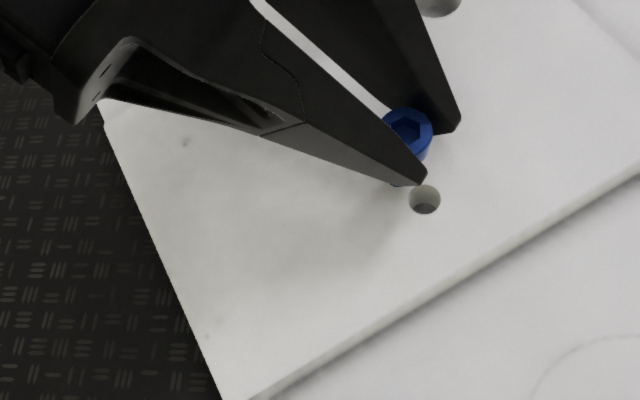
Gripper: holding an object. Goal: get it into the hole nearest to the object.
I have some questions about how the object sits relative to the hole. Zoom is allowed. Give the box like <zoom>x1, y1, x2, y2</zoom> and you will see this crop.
<zoom>320, 90, 470, 240</zoom>
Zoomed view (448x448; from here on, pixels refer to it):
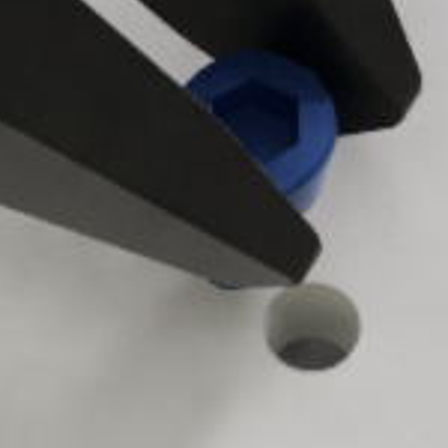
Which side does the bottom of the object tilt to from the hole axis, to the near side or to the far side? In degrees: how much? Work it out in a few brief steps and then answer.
If it were straight, the object would be seen about 25° from end-on
It's seen about 21° from end-on
Its top leans 25 - 21 = 4° to the near side, so its bottom points to the far side
So: Far side, 4 deg
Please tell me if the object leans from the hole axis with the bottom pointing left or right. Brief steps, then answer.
Bottom at (235, 250)
20 mm back along its center line: (248, 163)
If it were straight, that would be at (225, 148)
The difference has a component of 22.6 px right
At about 12.24 px/mm, that's 22.6 / 12.24 = 1.8 mm
Its top leans asin(1.8 / 20) = 5° that way, so its bottom points left
So: Left
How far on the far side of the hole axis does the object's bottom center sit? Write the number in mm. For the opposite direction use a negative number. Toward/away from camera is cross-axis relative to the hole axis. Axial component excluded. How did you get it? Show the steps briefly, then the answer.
Bottom at (235, 250), hole at (311, 325)
Gap along the axis ≈ 5.9 mm
Pushed straight in, it lands at (238, 276)
Its miss has a component of 53.8 px to the far side
Scale that way ≈ 9.53 px/mm
Offset = 53.8 / 9.53 = 5.6 mm
So: 5.6
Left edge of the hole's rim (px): (263, 328)
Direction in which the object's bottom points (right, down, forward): [0.08, 0.31, 0.95]
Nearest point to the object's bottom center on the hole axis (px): (311, 301)
